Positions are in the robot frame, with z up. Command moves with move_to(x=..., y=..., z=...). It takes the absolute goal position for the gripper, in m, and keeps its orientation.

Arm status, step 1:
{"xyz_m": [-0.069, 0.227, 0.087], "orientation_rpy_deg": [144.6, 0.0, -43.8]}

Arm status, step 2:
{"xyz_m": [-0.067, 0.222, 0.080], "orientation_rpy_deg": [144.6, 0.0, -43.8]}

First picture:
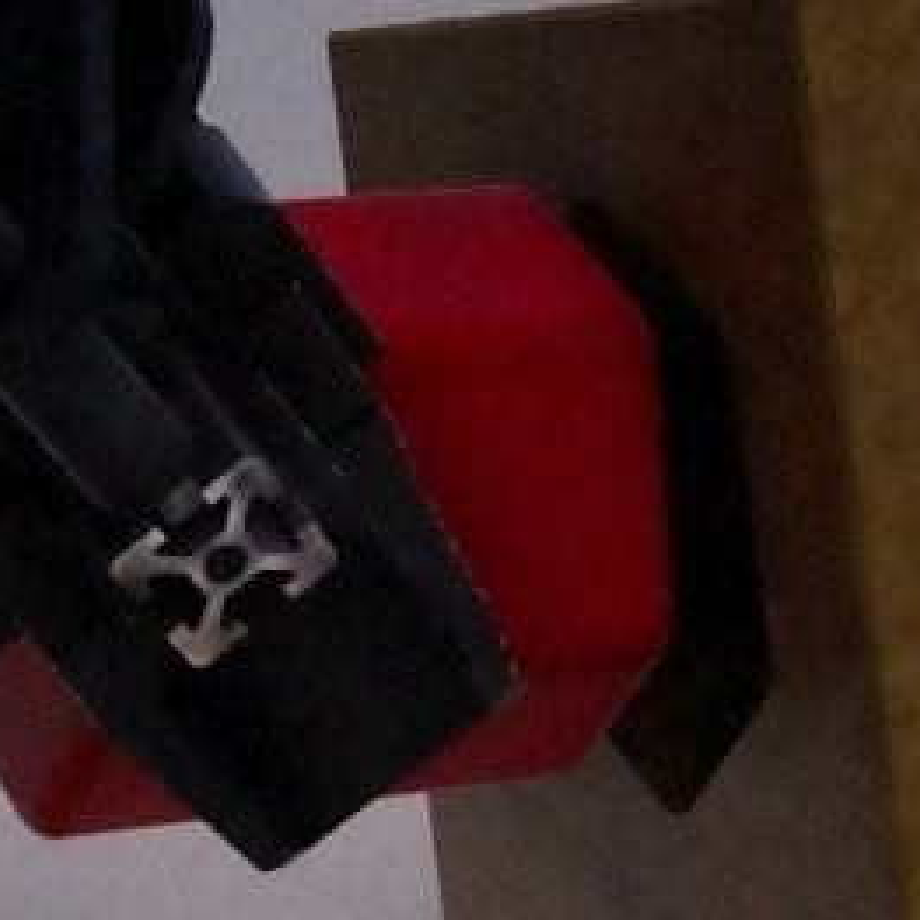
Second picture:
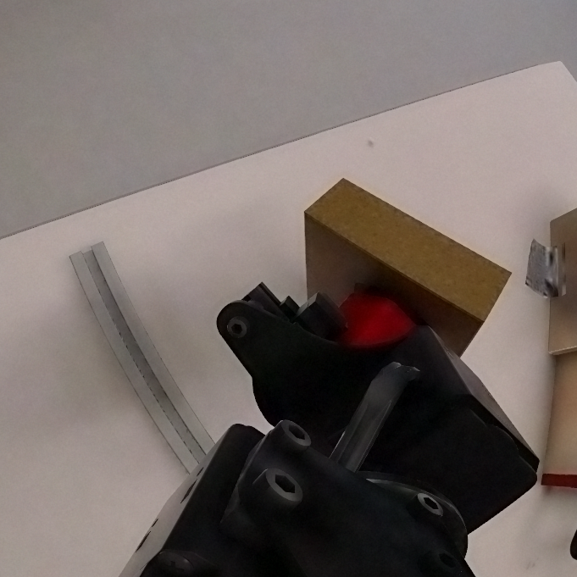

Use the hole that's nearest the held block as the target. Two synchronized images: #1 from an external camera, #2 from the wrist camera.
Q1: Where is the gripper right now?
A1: [-0.067, 0.222, 0.080]
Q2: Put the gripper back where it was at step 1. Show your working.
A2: Now at [-0.067, 0.222, 0.080]
Move by [-0.002, 0.005, 0.007]
x: -0.067 - 0.002 = -0.069
y: 0.222 + 0.005 = 0.227
z: 0.080 + 0.007 = 0.087
So: move_to(x=-0.069, y=0.227, z=0.087)
